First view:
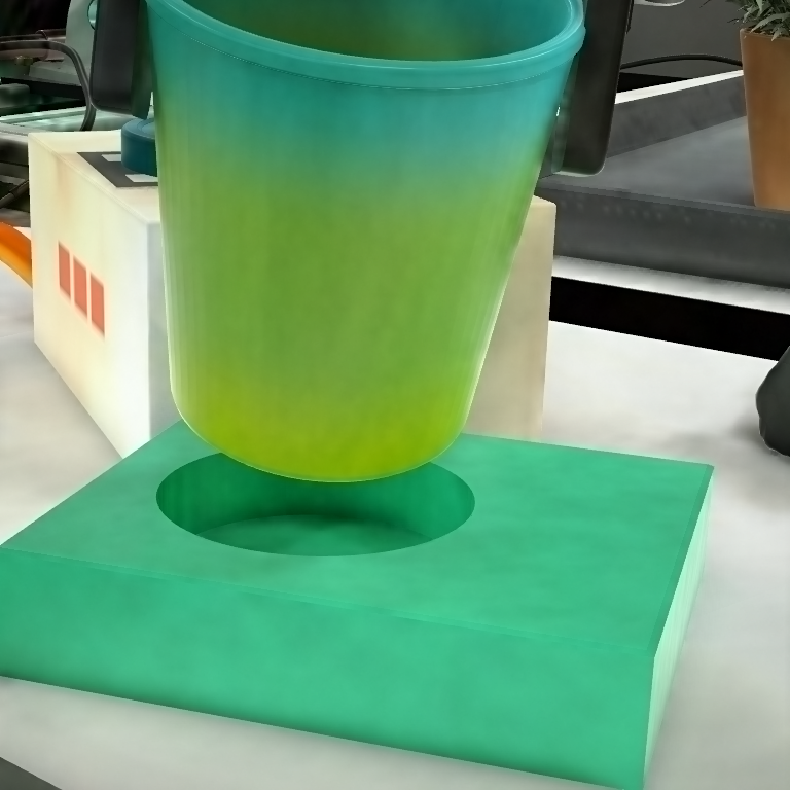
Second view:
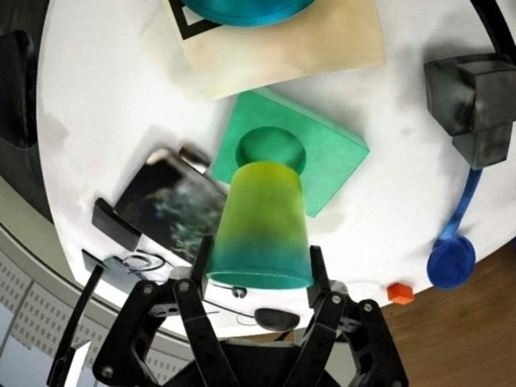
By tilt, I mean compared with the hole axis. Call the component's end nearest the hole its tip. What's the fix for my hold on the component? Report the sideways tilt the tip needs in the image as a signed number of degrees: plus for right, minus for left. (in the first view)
4°
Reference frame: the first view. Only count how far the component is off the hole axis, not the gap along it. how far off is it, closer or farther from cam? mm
closer, 7.4 mm
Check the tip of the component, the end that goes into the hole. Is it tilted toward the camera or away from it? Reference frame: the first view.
Away from it
